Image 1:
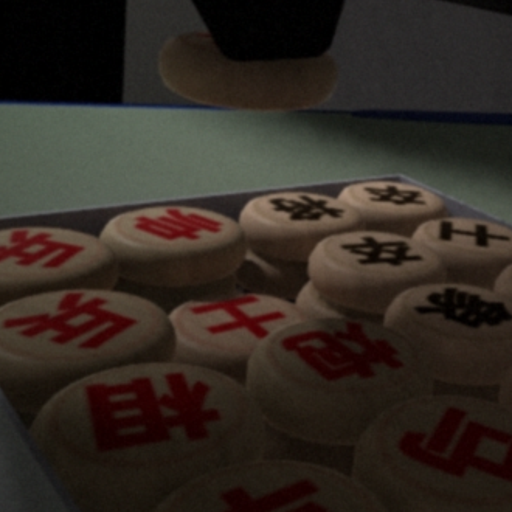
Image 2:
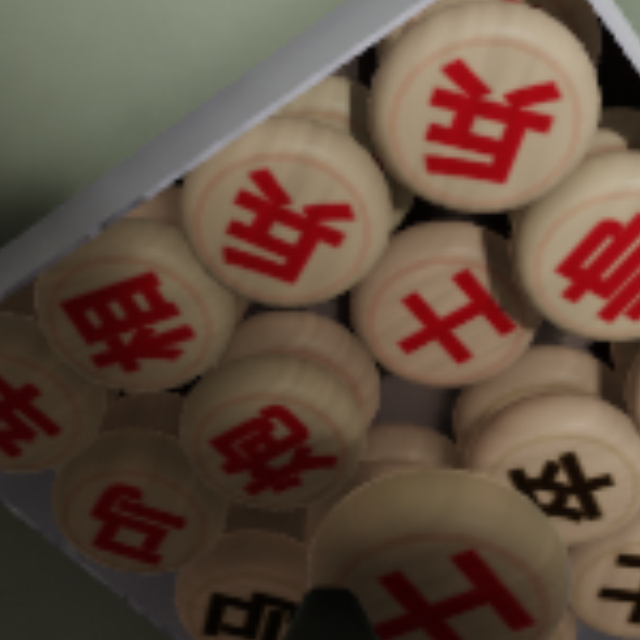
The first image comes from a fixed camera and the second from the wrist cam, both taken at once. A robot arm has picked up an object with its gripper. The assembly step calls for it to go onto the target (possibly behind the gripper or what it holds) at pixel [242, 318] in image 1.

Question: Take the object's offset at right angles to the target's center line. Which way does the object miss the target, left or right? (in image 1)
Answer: left
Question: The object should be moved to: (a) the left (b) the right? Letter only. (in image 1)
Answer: b
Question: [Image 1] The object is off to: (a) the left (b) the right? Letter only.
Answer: a
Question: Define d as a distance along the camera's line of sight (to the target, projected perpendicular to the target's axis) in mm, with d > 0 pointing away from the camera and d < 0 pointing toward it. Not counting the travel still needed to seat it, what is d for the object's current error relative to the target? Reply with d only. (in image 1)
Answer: -2.3
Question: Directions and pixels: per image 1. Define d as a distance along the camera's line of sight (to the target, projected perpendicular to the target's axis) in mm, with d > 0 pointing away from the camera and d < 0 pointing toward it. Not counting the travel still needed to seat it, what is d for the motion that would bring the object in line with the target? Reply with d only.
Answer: 2.3
